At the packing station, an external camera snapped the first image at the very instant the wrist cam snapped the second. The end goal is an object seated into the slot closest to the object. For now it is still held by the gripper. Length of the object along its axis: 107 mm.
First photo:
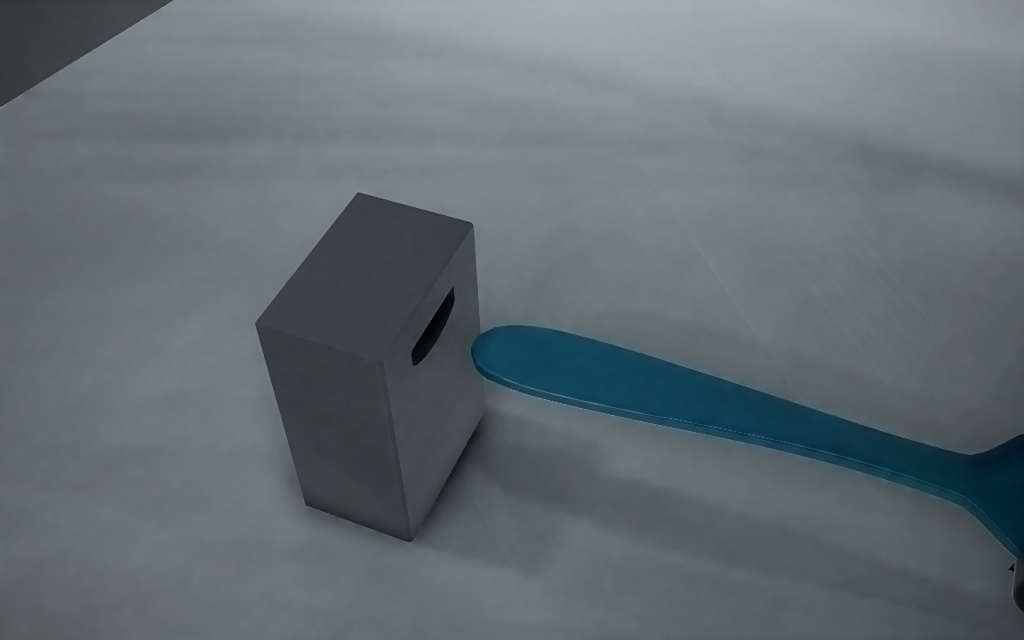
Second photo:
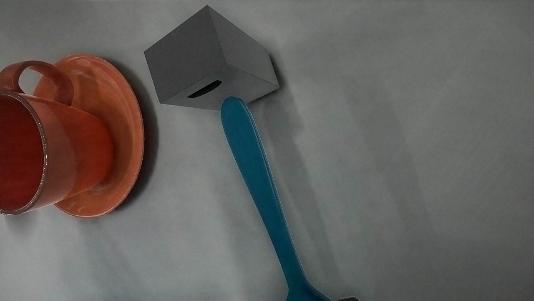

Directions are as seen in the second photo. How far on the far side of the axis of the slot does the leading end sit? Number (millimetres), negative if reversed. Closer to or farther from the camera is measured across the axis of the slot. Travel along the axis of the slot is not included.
3.1
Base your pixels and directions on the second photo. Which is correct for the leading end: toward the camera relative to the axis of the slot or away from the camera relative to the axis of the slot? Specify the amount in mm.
3.1 mm away
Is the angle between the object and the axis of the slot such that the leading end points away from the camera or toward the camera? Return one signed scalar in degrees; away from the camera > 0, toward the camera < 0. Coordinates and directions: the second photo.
-1
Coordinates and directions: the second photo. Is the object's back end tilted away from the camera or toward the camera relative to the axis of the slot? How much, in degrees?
1 degree away
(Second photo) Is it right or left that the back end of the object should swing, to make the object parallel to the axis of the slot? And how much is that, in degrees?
3 degrees left
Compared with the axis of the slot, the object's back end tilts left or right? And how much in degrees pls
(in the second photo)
3 degrees right
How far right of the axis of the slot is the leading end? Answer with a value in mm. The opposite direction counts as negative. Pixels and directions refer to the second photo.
7.0
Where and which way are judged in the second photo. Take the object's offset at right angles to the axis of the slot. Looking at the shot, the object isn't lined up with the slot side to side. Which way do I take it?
Left
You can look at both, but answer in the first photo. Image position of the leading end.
(474, 346)
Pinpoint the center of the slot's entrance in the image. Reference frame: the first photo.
(434, 330)
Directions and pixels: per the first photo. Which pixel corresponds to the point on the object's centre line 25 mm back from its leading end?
(631, 392)
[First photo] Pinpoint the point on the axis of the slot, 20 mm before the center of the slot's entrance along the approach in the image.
(560, 368)
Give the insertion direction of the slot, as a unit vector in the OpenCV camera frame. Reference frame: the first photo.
[-0.92, -0.27, 0.28]
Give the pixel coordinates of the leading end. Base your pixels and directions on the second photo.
(229, 98)
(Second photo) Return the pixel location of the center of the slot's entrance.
(206, 90)
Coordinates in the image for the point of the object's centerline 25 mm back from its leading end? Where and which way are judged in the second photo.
(253, 160)
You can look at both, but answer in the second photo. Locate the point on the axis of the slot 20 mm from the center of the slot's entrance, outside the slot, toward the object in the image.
(223, 142)
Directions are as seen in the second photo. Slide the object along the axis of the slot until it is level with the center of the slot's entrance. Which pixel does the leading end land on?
(225, 87)
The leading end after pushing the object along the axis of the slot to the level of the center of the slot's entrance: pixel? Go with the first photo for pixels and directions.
(449, 338)
